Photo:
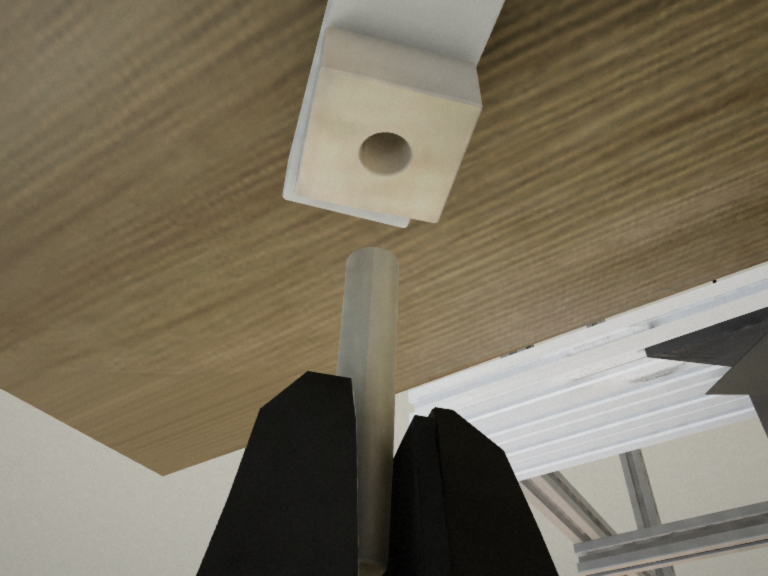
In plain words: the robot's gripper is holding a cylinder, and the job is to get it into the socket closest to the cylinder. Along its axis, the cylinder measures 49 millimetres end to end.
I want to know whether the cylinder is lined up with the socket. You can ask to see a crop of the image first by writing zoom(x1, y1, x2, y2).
zoom(200, 60, 600, 460)
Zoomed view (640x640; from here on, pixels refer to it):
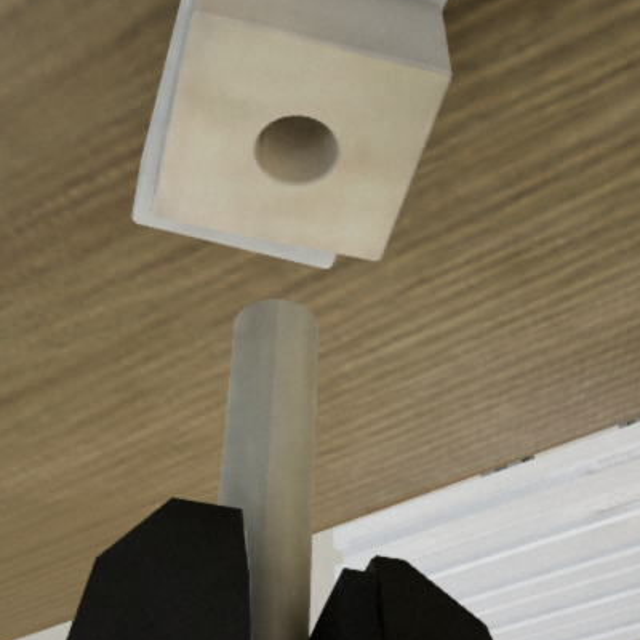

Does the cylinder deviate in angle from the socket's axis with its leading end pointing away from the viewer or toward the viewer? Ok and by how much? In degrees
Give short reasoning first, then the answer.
If it were straight, the cylinder would be seen about 45° from end-on
It's seen about 50° from end-on
Its rear end leans 50 - 45 = 5° away from the viewer, so its leading end points toward the viewer
=> toward, 5 degrees

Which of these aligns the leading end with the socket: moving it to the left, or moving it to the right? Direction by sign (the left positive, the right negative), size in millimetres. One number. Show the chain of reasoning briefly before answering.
Leading end at (276, 326), socket at (296, 152)
Gap along the axis ≈ 25.5 mm
Pushed straight in, it lands at (280, 175)
Its miss has a component of 15.6 px to the left
Scale that way ≈ 8.42 px/mm
Offset = 15.6 / 8.42 = 1.9 mm
=> -1.9

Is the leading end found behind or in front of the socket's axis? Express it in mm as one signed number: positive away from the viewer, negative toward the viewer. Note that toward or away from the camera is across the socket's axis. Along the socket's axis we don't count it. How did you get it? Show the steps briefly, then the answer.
Leading end at (276, 326), socket at (296, 152)
Gap along the axis ≈ 25.5 mm
Pushed straight in, it lands at (280, 175)
Its miss has a component of 23.3 px away from the viewer
Scale that way ≈ 6.85 px/mm
Offset = 23.3 / 6.85 = 3.4 mm
=> 3.4

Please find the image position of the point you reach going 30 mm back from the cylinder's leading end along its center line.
(260, 590)

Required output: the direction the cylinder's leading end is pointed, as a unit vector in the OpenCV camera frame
[0.04, -0.79, 0.61]

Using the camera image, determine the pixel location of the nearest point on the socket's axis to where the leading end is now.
(295, 302)
